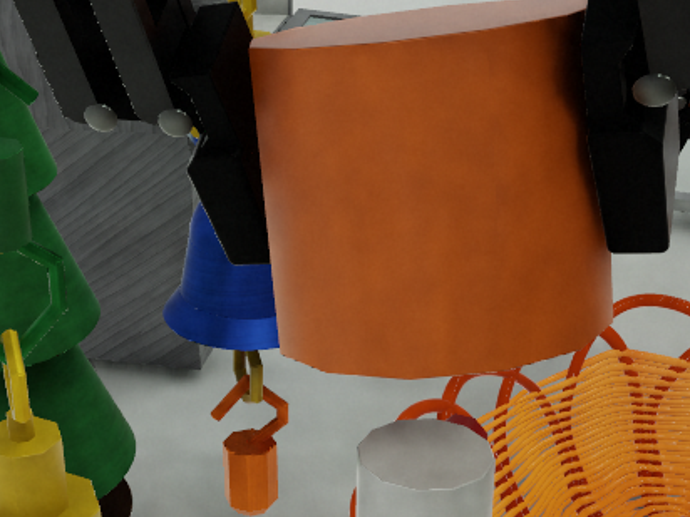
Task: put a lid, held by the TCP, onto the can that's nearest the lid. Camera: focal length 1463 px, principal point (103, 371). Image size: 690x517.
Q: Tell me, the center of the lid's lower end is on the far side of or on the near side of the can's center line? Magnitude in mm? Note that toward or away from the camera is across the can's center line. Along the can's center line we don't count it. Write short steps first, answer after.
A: Leading end at (439, 328), can at (425, 452)
Gap along the axis ≈ 17.4 mm
Pushed straight on, it lands at (435, 439)
Its miss has a component of 12.9 px to the far side
Scale that way ≈ 3.88 px/mm
Offset = 12.9 / 3.88 = 3.3 mm
Answer: far side, 3.3 mm

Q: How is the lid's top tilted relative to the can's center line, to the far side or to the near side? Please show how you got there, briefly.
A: If it were straight, the lid would be seen about 62° from end-on
It's seen about 74° from end-on
Its top leans 74 - 62 = 12° to the far side, so its leading end points to the near side
Answer: far side

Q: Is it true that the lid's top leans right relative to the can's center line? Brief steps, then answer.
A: Leading end at (439, 328)
30 mm back along its center line: (423, 101)
If it were straight, that would be at (448, 111)
The difference has a component of 25.7 px left
At about 8.24 px/mm, that's 25.7 / 8.24 = 3.1 mm
Its top leans asin(3.1 / 30) = 6° that way, so its leading end points right
Answer: no
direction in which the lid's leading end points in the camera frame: [0.13, 0.95, 0.28]
